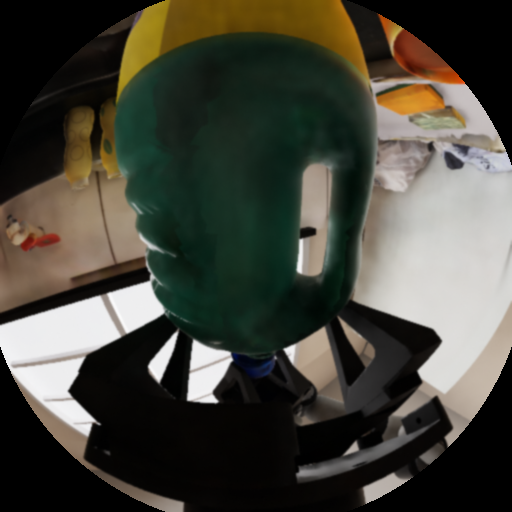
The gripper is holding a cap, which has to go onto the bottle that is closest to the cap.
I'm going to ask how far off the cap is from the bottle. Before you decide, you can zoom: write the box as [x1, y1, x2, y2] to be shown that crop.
[200, 290, 300, 390]
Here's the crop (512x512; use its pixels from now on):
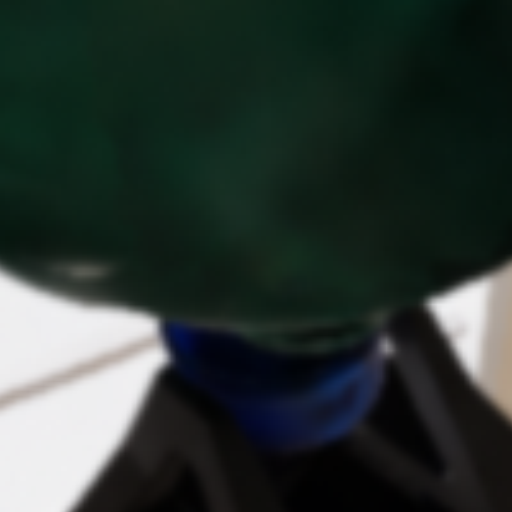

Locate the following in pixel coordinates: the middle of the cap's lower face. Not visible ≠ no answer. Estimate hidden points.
(270, 298)

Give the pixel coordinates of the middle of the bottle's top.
(306, 277)

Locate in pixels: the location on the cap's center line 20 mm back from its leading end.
(283, 373)

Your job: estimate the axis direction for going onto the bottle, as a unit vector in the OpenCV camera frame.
[-0.06, -0.92, -0.38]

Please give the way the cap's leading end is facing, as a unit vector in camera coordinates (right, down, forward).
[-0.10, -0.92, -0.37]

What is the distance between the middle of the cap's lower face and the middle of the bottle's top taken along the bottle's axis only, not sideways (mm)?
10.0 mm

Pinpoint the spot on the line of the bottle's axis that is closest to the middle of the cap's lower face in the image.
(309, 321)

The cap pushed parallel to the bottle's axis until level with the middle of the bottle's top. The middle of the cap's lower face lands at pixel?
(265, 254)

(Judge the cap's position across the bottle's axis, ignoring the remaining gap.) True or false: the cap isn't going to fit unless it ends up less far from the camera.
True

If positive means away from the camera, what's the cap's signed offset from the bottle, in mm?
+5.2 mm

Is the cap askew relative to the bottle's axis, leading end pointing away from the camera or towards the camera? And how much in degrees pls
away, 1°

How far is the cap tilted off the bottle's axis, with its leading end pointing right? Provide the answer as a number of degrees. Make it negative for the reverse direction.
-2

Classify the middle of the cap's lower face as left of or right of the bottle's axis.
left

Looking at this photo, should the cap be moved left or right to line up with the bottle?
It should be moved right.

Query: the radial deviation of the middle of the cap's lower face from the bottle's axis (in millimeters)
7.4 mm
